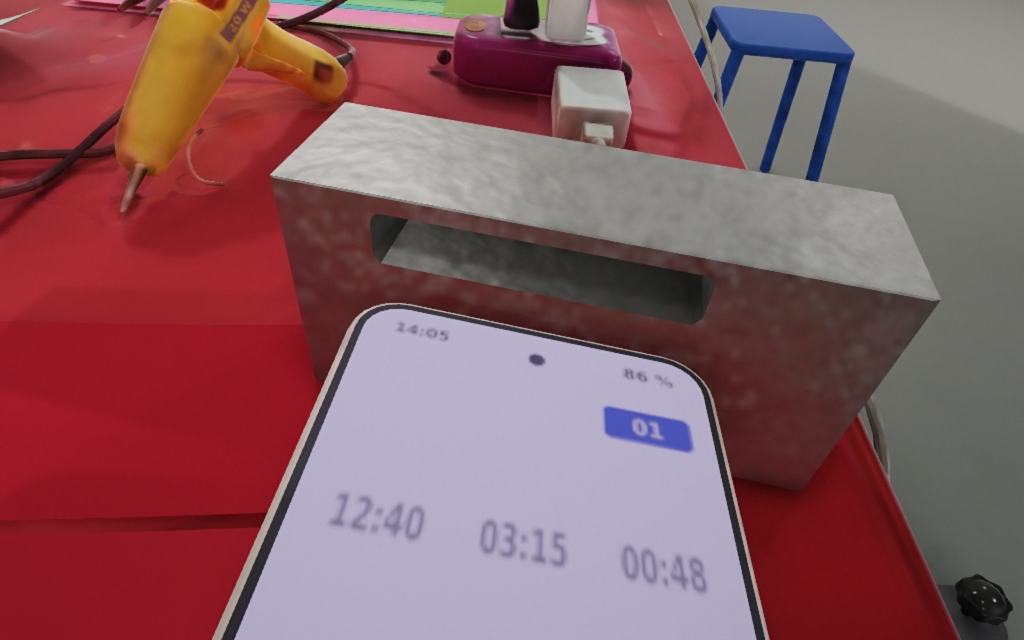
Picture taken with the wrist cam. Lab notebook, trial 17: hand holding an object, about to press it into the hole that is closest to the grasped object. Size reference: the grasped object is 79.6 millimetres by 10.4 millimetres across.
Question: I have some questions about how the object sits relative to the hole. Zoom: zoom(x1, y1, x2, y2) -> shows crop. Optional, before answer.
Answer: zoom(260, 40, 860, 640)
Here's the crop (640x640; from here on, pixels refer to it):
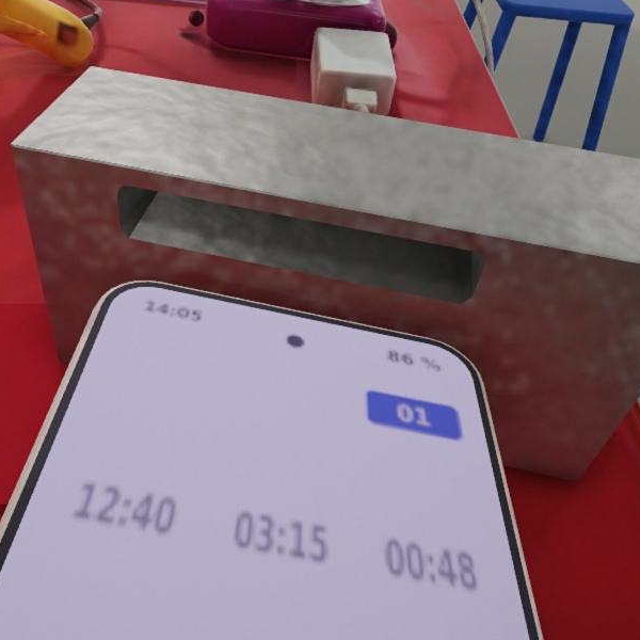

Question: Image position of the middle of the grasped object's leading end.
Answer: (292, 323)

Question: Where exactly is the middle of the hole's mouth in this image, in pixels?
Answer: (293, 244)

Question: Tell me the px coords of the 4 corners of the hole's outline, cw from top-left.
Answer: (115, 183), (488, 254), (468, 305), (121, 236)

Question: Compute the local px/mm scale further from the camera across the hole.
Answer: 3.4

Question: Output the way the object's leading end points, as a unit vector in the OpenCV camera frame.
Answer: [0.08, -0.64, 0.77]

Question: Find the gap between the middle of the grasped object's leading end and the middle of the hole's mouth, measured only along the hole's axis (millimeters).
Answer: 19.1 mm

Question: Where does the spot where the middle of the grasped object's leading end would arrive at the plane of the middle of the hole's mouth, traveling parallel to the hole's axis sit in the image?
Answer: (307, 268)

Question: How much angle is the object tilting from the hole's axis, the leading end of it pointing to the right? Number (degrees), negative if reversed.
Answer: -7

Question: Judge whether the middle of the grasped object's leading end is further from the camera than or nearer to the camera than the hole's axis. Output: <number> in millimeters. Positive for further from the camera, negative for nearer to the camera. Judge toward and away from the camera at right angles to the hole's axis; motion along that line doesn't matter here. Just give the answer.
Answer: 5.5

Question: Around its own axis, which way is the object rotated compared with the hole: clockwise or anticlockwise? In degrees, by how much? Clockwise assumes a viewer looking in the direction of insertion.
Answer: Clockwise, 7°

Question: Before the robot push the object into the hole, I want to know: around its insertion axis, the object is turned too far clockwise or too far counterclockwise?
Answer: Too far clockwise

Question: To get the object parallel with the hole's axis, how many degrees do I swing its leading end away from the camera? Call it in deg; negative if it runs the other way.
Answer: -4

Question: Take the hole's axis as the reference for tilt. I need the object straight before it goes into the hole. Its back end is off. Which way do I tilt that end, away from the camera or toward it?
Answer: Away from the camera.
